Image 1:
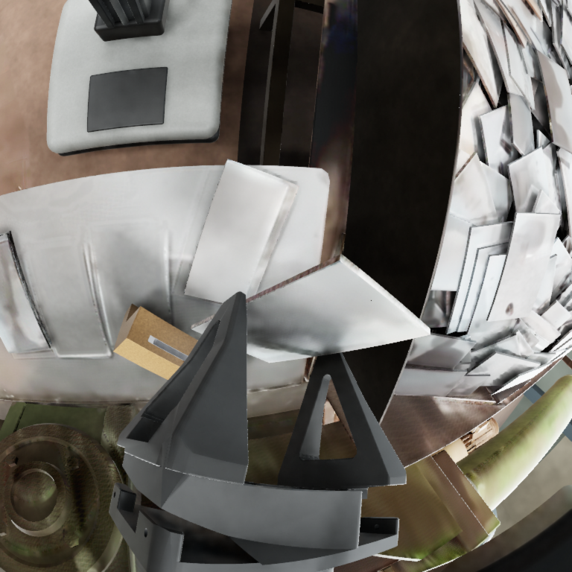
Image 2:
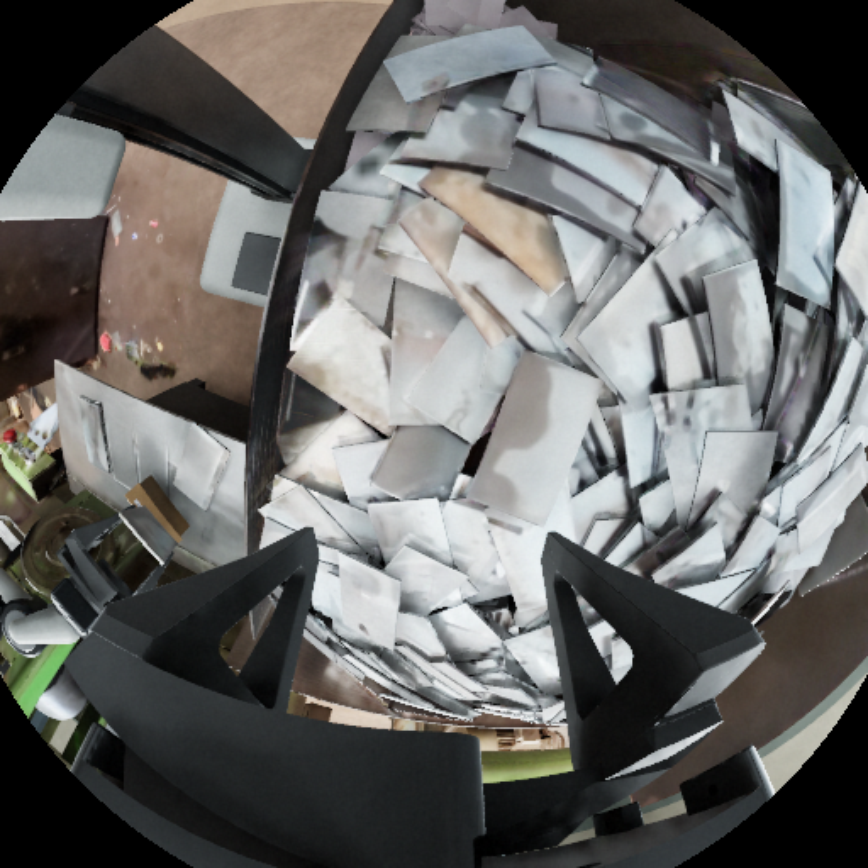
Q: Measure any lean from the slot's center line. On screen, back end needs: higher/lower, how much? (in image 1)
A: Higher, 6°
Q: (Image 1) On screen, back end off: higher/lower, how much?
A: Lower, 6°
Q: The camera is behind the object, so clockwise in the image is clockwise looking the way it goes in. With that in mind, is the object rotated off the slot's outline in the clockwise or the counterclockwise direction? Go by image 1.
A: It's rotated off in the counterclockwise direction.
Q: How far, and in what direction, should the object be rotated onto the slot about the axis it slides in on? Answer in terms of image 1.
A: 3 degrees clockwise
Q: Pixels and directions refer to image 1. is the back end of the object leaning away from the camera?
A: no
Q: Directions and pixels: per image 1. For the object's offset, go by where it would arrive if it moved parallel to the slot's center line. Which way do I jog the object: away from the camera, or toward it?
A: toward
